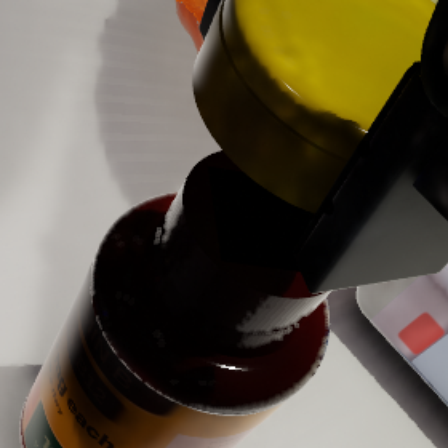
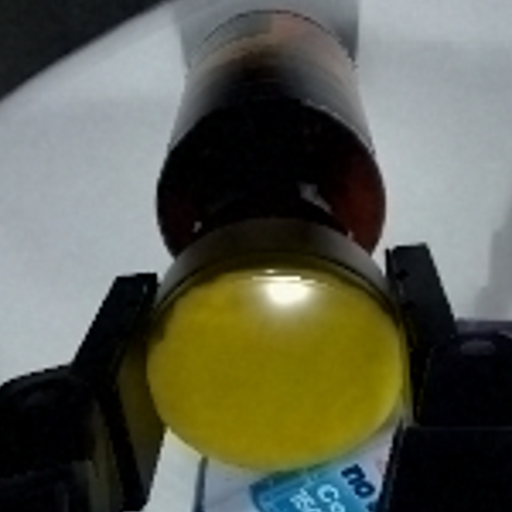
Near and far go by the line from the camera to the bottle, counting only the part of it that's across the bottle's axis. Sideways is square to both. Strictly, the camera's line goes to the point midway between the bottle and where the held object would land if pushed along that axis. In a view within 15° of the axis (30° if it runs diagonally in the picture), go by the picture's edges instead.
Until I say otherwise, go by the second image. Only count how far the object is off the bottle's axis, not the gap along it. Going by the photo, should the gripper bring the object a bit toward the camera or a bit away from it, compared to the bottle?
A bit away from the camera, 4 mm.
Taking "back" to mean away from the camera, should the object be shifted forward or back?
back
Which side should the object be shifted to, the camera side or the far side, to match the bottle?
The far side, 4 mm.
